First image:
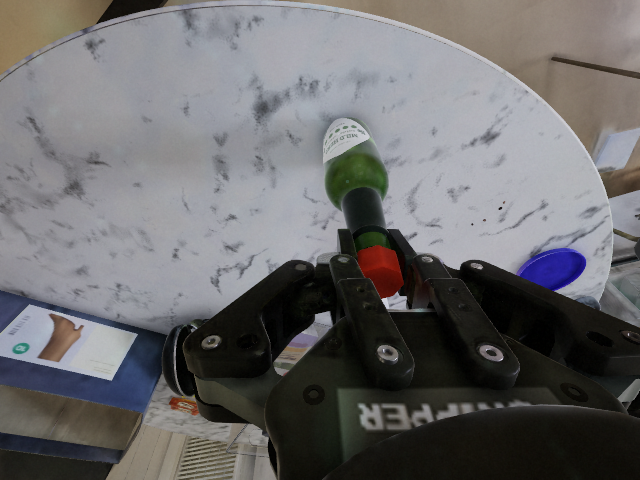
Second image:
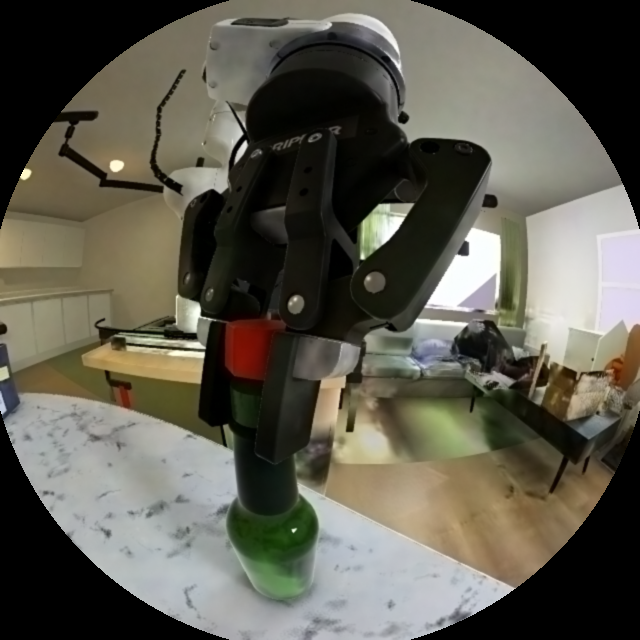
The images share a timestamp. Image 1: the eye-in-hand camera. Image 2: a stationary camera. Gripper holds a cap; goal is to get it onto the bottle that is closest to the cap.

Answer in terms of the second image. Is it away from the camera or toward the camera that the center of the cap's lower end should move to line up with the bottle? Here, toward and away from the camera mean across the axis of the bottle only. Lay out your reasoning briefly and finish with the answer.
The second image: leading end at (262, 366), bottle at (259, 382)
The first image: leading end at (374, 263), bottle at (373, 260)
Let g be the gap along the axis, d the offset away from the second image's camera, and s the offset to the right in the second image
s ≈ 0.9 mm
In the second image it looks 5.2 mm out along the axis: 0.92 g + 0.4 d = 5.2
In the first image it looks 1.7 mm out along the axis: 0.7 g - 0.65 d - 0.31 s = 1.7
Solving: g = 4.8 mm, d = 2.1 mm
Final answer: Toward
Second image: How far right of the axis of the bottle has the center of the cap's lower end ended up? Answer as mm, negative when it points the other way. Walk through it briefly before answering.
Leading end at (262, 366), bottle at (259, 382)
Gap along the axis ≈ 4.8 mm
Pushed straight on, it lands at (262, 379)
Its miss has a component of 2.5 px right
Scale that way ≈ 2.97 px/mm
Offset = 2.5 / 2.97 = 0.8 mm
Final answer: 0.8
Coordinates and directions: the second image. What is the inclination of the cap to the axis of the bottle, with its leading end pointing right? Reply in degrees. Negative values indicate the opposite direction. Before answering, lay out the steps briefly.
Leading end at (262, 366)
10 mm back along its center line: (262, 337)
If it were straight, that would be at (262, 337)
The difference has a component of 0.2 px right
At about 3.08 px/mm, that's 0.2 / 3.08 = 0.1 mm
Its back end leans asin(0.1 / 10) = 1° that way, so its leading end points left
Final answer: -1
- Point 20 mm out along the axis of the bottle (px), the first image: (380, 289)
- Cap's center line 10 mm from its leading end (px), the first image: (377, 277)
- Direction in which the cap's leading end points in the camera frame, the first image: [-0.01, -0.62, 0.78]
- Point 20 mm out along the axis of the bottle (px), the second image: (259, 322)
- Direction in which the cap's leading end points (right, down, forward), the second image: [-0.06, 0.99, 0.12]
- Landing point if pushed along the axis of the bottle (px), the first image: (373, 257)
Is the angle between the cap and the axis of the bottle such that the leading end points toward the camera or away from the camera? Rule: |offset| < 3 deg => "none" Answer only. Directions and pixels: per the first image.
none
